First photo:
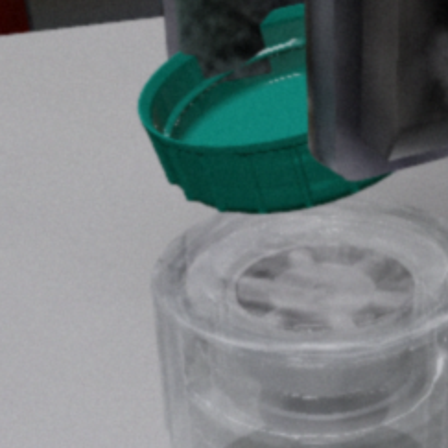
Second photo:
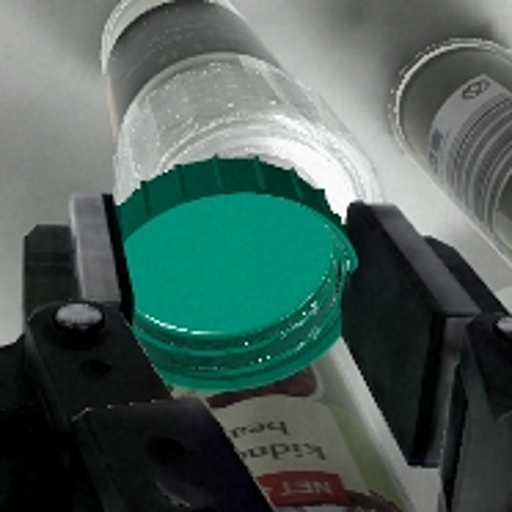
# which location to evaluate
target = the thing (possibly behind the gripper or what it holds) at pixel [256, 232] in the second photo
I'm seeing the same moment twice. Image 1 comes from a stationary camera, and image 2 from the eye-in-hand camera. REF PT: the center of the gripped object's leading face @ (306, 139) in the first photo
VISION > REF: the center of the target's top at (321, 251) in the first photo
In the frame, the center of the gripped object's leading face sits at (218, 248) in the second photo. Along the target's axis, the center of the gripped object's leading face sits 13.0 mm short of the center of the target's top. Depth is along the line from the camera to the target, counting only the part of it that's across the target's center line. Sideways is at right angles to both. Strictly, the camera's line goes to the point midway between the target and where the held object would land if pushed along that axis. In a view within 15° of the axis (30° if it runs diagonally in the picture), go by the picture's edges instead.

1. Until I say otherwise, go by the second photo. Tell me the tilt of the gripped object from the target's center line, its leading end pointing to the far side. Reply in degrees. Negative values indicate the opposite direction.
-14
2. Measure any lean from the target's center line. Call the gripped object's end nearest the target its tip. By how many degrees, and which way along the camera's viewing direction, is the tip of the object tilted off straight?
14° toward the camera
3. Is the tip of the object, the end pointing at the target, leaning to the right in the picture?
Yes
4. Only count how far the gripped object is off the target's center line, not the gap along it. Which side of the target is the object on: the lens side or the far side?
the lens side
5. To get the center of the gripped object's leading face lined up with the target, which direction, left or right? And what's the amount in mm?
right, 7 mm
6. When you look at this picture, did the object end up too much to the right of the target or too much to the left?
left
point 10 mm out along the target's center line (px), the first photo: (320, 185)
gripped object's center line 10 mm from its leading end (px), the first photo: (288, 76)
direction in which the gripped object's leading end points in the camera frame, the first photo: [0.20, 0.79, 0.58]
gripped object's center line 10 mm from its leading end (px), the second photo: (227, 290)
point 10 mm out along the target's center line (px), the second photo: (268, 258)
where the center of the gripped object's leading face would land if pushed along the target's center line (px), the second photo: (206, 216)
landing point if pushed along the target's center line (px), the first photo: (308, 221)
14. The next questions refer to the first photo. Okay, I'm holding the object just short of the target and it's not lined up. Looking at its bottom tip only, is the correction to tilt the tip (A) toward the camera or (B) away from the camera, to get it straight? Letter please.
A
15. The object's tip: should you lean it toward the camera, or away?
toward
